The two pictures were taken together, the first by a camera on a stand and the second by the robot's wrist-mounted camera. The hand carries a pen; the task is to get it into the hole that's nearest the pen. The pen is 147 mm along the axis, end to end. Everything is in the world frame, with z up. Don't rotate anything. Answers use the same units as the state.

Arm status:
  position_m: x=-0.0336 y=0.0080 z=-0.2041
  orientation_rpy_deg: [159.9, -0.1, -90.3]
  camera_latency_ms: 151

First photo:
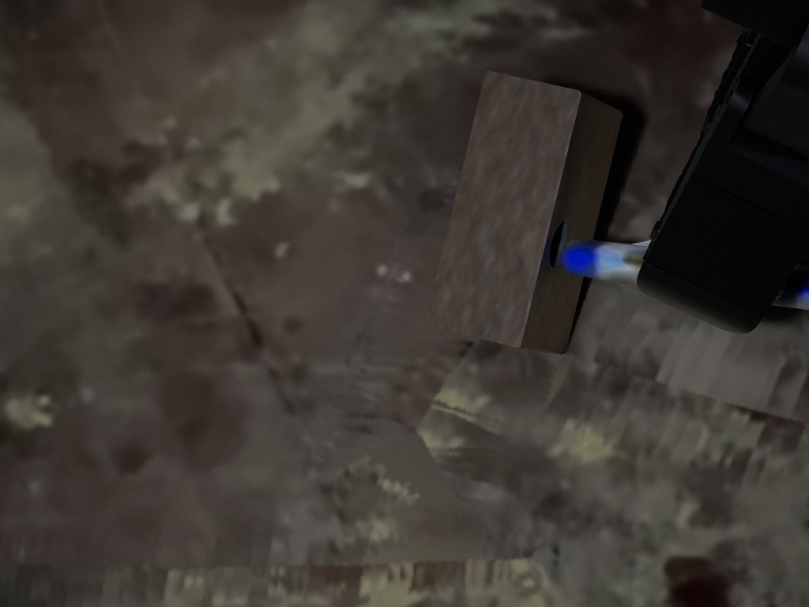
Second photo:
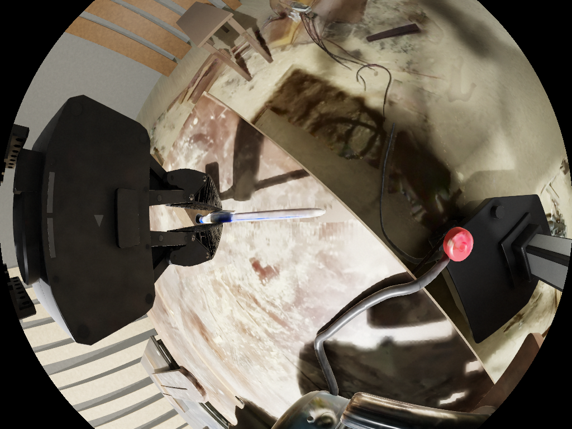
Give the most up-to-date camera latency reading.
151 ms
